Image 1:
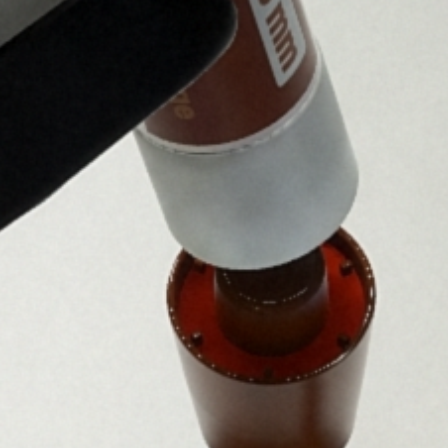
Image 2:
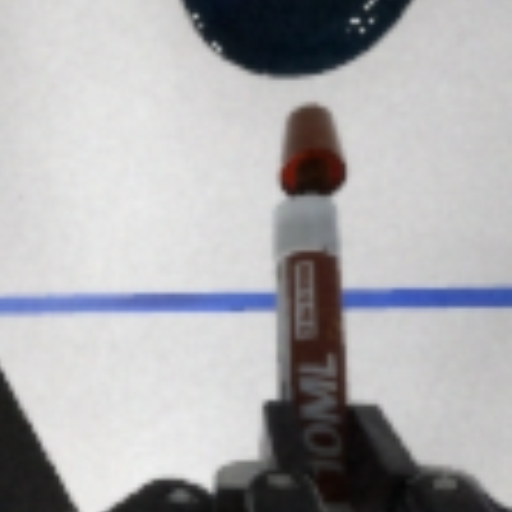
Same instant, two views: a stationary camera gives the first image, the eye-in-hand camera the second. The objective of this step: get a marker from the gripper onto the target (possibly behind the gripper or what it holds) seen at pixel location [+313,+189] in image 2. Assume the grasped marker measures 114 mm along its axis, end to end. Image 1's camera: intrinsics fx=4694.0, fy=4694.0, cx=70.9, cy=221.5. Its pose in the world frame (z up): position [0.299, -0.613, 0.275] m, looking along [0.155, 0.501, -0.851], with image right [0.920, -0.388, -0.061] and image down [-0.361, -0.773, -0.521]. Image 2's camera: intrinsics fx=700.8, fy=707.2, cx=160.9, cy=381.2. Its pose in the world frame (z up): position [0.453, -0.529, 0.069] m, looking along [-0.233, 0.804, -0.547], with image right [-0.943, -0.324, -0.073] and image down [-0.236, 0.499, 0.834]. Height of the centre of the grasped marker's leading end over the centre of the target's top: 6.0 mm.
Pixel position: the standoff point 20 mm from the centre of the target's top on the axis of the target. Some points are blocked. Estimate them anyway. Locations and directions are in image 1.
(263, 142)
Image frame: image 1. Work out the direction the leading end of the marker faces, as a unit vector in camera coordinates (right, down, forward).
[0.25, 0.63, 0.74]
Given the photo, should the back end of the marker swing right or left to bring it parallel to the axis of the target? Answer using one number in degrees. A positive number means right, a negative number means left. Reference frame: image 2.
+1
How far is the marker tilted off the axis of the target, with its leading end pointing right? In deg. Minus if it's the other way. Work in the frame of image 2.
+1
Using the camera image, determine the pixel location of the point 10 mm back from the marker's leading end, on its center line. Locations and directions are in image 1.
(236, 120)
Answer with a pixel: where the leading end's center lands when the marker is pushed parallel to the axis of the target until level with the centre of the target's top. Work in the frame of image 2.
(304, 197)
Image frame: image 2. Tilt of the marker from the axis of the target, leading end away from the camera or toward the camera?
toward
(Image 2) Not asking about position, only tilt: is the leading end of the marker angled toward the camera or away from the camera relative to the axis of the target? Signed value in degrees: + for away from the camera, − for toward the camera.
-14
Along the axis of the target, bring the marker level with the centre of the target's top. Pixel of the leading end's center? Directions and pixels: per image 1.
(263, 228)
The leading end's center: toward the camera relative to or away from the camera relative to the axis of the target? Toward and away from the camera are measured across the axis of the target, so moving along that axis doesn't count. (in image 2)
away
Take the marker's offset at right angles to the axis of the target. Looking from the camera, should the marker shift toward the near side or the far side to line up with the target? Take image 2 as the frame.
Near side
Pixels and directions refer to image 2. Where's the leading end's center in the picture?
(304, 212)
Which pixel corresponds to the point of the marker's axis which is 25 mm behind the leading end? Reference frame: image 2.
(308, 294)
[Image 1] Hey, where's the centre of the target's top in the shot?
(269, 262)
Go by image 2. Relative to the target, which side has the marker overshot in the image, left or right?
Left
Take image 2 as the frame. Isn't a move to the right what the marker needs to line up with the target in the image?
Yes
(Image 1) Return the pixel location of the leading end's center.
(261, 193)
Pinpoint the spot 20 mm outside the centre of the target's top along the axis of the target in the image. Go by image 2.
(316, 242)
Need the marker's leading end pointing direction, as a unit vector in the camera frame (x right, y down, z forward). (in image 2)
[0.03, -0.94, 0.33]
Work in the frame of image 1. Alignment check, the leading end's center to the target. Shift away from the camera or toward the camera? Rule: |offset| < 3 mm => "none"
toward
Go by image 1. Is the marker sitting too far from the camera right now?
Yes
